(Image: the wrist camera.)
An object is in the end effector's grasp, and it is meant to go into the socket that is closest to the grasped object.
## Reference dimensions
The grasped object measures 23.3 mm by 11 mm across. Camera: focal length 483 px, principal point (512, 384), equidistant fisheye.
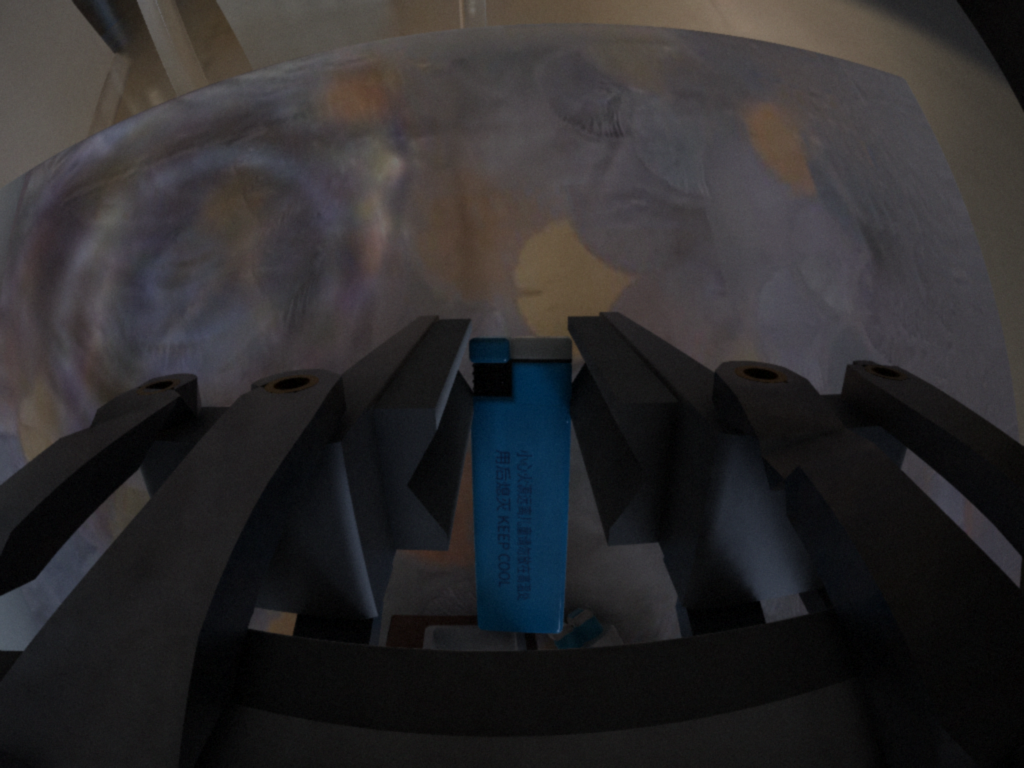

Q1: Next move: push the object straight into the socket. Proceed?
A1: No. Tilt the object's tail end 4° closer to the camera, pivoting on its leading end. Turn it 9° counterclockwise, as seen from its tail end. Move the object 13.4 mm left and 1.2 mm farther from the camera. Then guide it straight in.
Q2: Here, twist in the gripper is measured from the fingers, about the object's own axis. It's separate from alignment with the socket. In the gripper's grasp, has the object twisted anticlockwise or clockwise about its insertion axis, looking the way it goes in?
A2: Clockwise
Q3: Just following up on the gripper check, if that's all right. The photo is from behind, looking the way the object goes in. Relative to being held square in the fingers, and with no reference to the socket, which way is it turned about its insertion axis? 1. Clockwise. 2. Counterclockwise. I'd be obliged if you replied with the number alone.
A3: 1
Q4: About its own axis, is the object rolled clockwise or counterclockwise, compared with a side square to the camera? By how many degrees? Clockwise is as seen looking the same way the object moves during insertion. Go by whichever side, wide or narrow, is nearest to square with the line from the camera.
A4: Clockwise, 4°
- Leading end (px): (521, 623)
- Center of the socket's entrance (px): (474, 641)
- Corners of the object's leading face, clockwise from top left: (482, 609), (562, 613), (562, 635), (477, 632)
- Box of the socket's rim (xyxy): [430, 626, 518, 656]
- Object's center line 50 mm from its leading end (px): (521, 456)
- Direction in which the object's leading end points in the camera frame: [0.00, 0.99, 0.15]
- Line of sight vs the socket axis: 46°
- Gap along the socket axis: 8.4 mm
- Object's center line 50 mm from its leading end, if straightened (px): (523, 461)
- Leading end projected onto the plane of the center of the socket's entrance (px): (520, 643)
